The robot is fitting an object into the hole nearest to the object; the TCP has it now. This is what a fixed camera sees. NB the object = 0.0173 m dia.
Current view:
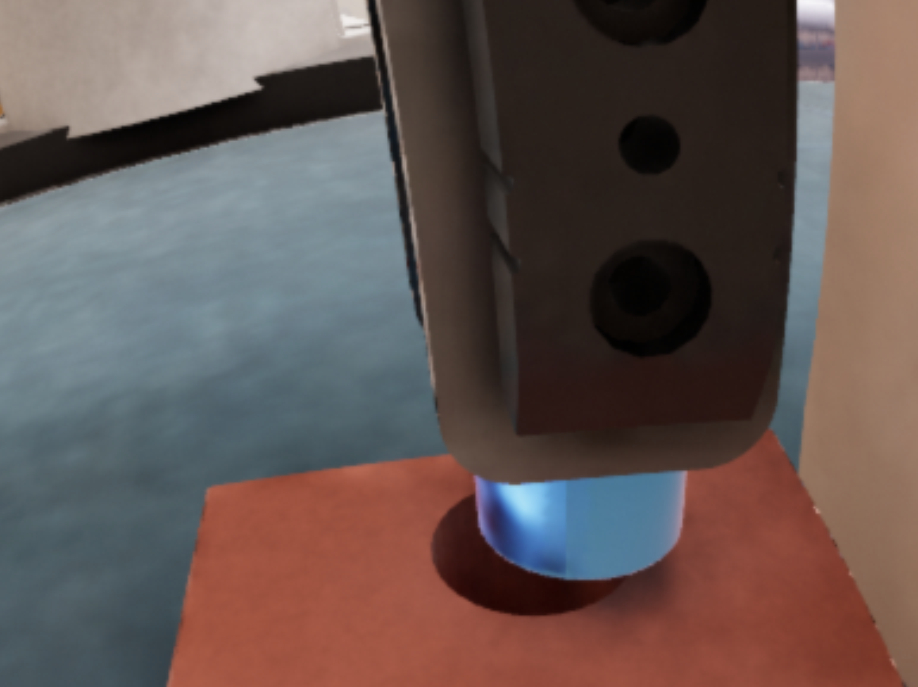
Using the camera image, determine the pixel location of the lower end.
[580, 520]

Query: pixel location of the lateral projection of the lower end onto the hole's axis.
[532, 510]

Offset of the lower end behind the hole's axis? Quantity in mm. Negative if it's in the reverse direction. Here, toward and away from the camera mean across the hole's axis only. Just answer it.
-1.3

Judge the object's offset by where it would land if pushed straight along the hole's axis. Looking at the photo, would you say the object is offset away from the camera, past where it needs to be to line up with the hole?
No

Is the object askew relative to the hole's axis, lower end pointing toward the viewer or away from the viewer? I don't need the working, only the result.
Toward

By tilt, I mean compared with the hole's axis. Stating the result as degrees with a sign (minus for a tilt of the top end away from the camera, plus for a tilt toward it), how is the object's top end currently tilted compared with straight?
-5°

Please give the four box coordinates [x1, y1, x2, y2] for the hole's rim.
[430, 479, 637, 616]

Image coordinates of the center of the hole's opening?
[533, 541]

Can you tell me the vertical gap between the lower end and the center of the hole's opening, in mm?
3.6 mm

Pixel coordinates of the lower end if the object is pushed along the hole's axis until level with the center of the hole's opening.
[579, 551]
